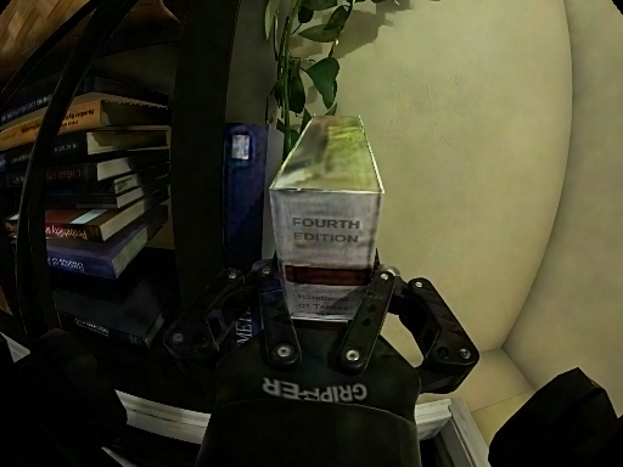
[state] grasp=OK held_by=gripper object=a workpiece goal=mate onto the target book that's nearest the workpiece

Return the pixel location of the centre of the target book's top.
(272, 249)

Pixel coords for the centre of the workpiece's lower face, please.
(305, 251)

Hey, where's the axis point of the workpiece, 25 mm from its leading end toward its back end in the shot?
(330, 252)

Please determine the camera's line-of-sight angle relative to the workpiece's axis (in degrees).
83

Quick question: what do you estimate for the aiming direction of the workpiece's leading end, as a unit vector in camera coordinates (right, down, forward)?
[-0.99, -0.05, 0.10]

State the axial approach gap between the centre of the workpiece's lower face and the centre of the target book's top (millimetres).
35.6

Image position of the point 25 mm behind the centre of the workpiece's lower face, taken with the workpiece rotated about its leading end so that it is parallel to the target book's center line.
(330, 252)

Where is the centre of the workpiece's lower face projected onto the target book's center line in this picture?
(303, 251)

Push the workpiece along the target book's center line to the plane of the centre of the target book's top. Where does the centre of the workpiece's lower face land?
(270, 248)

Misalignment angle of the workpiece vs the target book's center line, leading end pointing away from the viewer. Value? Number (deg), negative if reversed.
11

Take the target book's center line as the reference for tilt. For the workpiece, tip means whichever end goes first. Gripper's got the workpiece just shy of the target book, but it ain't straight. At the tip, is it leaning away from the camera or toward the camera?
Away

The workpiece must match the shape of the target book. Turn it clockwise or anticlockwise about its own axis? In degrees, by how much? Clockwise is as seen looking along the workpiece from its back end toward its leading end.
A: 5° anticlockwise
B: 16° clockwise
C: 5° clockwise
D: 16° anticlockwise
B

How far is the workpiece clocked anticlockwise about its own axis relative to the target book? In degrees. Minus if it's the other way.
16
